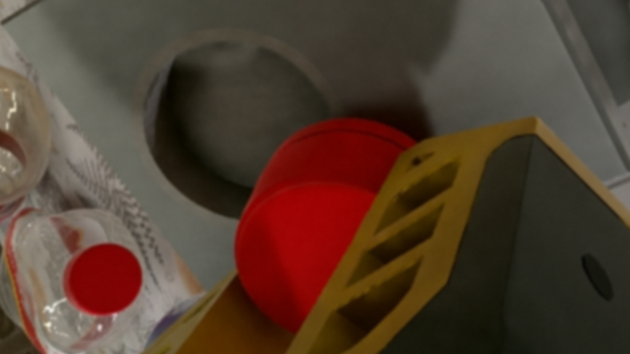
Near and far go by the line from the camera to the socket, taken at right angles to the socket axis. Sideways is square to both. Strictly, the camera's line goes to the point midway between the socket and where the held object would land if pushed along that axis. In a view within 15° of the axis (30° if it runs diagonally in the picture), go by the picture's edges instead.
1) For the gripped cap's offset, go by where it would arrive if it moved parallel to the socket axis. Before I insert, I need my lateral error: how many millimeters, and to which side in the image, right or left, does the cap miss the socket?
21 mm, right
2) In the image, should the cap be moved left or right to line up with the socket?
Left
